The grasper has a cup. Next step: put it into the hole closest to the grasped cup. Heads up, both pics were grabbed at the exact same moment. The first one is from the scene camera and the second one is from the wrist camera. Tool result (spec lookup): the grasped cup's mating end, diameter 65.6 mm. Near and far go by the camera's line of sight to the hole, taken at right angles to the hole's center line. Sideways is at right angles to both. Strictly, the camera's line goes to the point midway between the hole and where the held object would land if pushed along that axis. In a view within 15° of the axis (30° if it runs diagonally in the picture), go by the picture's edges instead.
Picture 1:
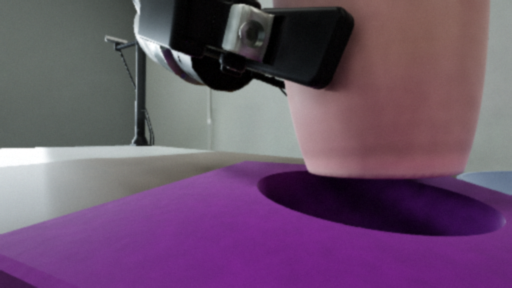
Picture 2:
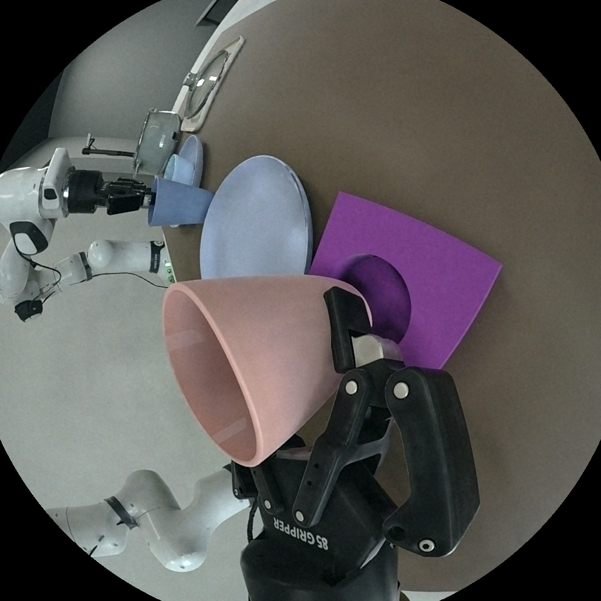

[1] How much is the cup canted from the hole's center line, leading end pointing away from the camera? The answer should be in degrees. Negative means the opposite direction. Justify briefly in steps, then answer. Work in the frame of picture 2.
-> Leading end at (336, 318)
50 mm back along its center line: (286, 342)
If it were straight, that would be at (281, 332)
The difference has a component of 1.3 px closer to the camera
At about 1.22 px/mm, that's 1.3 / 1.22 = 1.1 mm
Its rear end leans asin(1.1 / 50) = 1° that way, so its leading end points farther from the camera
So: 1
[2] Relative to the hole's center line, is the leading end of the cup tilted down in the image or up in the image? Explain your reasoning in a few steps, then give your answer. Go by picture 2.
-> Leading end at (336, 318)
50 mm back along its center line: (286, 342)
If it were straight, that would be at (281, 332)
The difference has a component of 11.1 px down in the image
At about 1.9 px/mm, that's 11.1 / 1.9 = 5.8 mm
Its rear end leans asin(5.8 / 50) = 7° that way, so its leading end points up in the image
So: Up
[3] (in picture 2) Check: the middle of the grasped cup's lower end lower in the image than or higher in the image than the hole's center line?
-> Lower
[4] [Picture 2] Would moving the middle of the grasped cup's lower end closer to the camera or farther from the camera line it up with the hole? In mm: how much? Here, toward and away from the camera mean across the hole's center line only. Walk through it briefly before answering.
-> Picture 2: leading end at (336, 318), hole at (360, 307)
Picture 1: leading end at (372, 171), hole at (351, 187)
Let g be the gap along the axis, d the offset away from picture 2's camera, and s the offset downward in picture 2
s ≈ 3.8 mm
In picture 2 it looks 17.4 mm out along the axis: 0.5 g + 0.87 d - 0.02 s = 17.4
In picture 1 it looks 7.8 mm out along the axis: 0.97 g + 0.18 d + 0.14 s = 7.8
Solving: g = 4.2 mm, d = 17.7 mm
So: Closer, 17.7 mm
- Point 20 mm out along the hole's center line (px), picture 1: (353, 133)
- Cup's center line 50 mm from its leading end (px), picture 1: (363, 56)
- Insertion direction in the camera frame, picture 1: [-0.02, 1.00, 0.04]
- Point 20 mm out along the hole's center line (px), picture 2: (343, 310)
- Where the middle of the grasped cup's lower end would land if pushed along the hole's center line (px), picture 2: (340, 317)
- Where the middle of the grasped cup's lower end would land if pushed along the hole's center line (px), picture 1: (372, 181)
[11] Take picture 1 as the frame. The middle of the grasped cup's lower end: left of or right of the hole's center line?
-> Right
